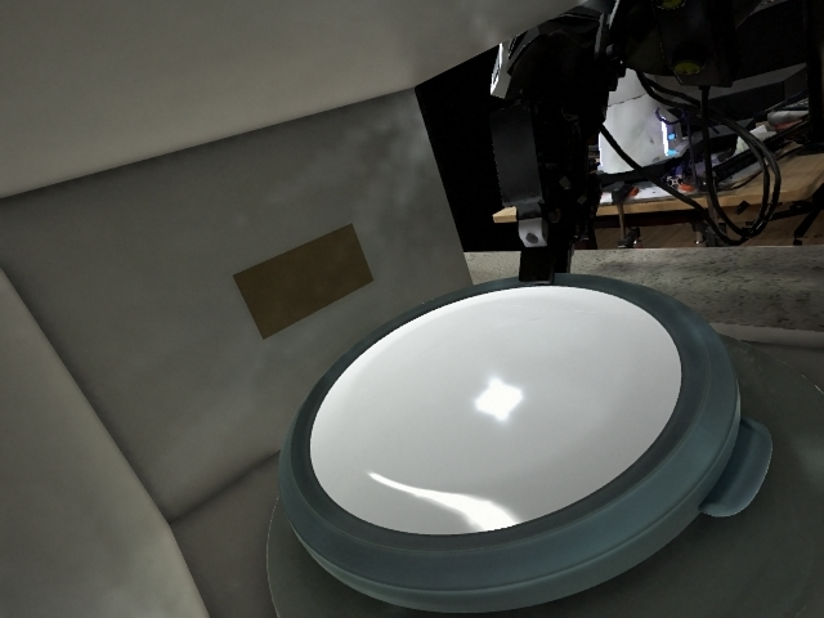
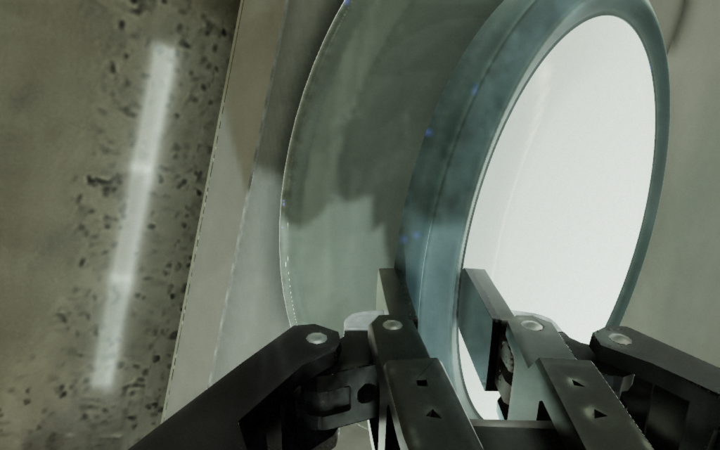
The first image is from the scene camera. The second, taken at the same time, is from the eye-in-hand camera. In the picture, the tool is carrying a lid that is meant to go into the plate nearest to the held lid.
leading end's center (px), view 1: [491, 397]
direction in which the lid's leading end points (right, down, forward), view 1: [0.34, 0.85, 0.41]
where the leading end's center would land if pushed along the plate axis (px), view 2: [514, 206]
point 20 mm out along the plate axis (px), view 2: [555, 197]
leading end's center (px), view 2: [551, 217]
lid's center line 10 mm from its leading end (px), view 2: [572, 222]
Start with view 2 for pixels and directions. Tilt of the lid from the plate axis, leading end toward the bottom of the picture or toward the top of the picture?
down
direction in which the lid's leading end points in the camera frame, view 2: [-0.70, -0.23, 0.68]
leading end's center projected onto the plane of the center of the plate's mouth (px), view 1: [501, 428]
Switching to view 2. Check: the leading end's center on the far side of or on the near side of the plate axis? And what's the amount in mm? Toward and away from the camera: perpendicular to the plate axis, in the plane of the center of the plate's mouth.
2.2 mm to the far side
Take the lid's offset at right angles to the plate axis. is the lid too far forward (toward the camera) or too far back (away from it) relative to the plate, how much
too far back, 2.2 mm
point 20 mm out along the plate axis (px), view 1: [507, 399]
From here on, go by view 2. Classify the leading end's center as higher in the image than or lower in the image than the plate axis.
lower
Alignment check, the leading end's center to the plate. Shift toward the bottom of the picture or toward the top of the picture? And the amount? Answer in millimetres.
9.4 mm up
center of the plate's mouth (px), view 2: [518, 187]
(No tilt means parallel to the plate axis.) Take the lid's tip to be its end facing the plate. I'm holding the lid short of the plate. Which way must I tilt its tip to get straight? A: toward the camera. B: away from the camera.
B
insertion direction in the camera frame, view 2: [-0.63, -0.28, 0.72]
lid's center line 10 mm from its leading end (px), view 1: [485, 382]
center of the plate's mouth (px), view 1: [517, 431]
